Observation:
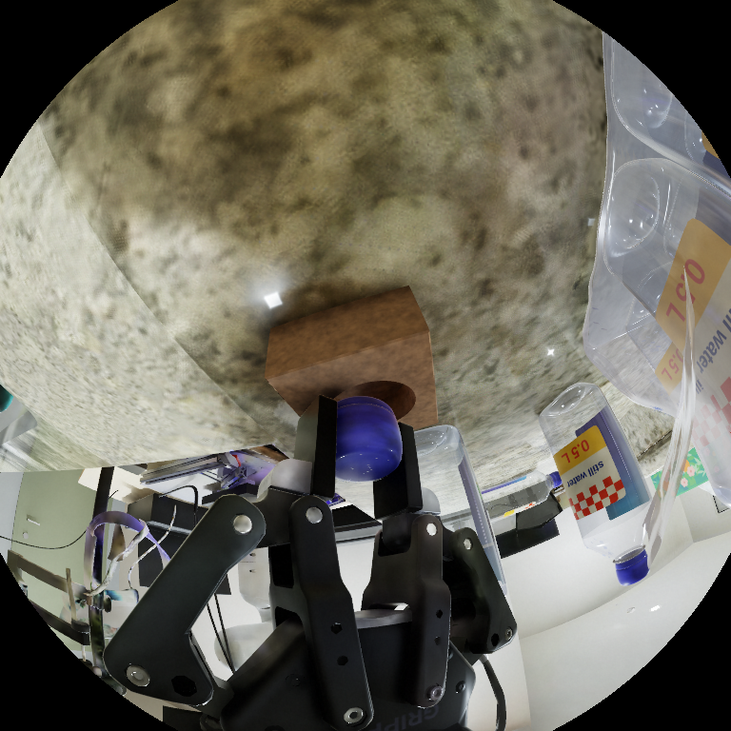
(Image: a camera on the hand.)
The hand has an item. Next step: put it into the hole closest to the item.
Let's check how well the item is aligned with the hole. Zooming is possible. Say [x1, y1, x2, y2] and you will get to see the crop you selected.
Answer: [240, 310, 450, 520]
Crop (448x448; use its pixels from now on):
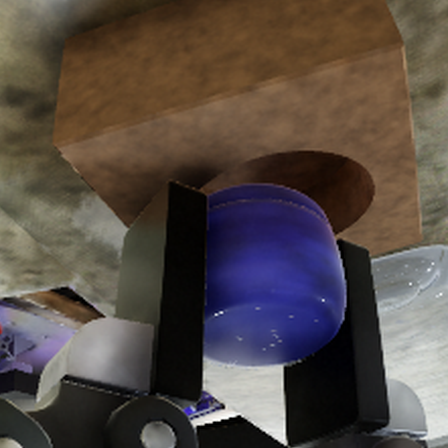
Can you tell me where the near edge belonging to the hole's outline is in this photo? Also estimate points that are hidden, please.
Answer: [276, 151]
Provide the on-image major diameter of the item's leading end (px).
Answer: 152 px
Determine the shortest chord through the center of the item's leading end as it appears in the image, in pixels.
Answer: 94 px
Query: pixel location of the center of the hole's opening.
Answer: [283, 207]
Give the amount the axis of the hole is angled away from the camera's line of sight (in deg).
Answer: 58.6°
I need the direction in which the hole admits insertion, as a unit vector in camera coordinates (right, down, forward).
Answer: [-0.14, -0.75, 0.64]
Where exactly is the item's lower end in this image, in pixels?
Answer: [252, 231]
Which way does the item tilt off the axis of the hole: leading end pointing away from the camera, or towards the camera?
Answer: Away
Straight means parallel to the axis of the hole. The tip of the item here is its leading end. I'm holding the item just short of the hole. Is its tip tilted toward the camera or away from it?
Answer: Away from the camera.
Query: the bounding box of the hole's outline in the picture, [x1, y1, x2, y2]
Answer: [190, 151, 374, 253]
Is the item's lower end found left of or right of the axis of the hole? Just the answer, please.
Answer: Left
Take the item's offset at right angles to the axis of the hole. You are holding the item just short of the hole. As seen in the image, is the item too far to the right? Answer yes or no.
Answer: No
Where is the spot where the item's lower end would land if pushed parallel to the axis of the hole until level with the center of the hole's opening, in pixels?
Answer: [249, 212]
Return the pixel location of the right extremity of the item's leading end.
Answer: [327, 221]
